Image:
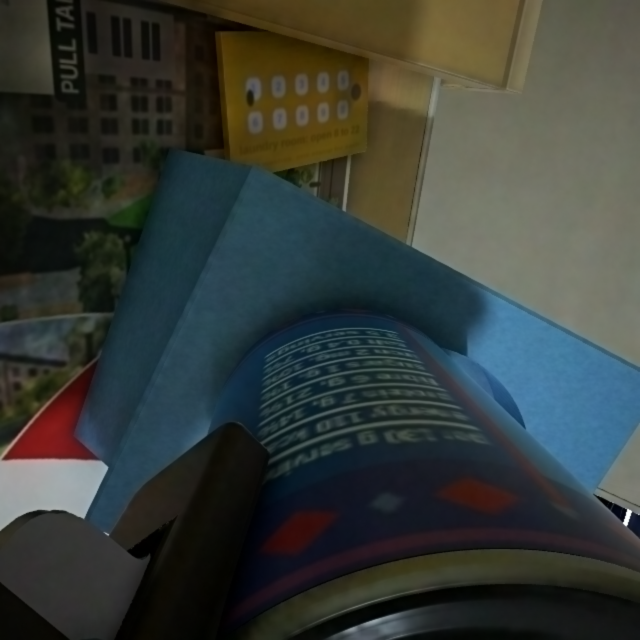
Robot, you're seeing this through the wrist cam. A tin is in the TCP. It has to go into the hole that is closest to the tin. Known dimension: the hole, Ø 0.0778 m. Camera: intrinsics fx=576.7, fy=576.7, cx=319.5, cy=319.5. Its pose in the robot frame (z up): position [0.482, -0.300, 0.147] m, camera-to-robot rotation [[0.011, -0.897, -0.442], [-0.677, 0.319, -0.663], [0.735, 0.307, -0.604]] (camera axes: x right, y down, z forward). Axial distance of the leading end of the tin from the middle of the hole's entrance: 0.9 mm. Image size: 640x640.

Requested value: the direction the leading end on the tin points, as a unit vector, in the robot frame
[-0.24, -0.67, -0.70]

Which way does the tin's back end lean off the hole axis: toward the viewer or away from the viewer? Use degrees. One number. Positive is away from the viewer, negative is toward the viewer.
-1

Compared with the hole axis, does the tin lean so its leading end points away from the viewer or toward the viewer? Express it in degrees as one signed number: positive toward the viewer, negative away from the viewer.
-1

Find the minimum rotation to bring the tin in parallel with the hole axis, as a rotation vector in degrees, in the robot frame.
[0, -1, 1]

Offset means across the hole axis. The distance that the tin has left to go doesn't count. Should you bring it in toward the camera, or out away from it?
Out away from it

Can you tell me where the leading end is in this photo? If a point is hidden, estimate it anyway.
(342, 433)

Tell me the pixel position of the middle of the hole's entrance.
(400, 470)

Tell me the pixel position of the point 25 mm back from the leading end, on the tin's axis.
(353, 474)

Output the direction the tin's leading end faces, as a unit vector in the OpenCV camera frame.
[-0.07, -0.21, 0.97]

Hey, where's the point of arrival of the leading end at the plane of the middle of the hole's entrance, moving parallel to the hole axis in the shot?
(342, 431)

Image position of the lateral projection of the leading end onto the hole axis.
(401, 472)
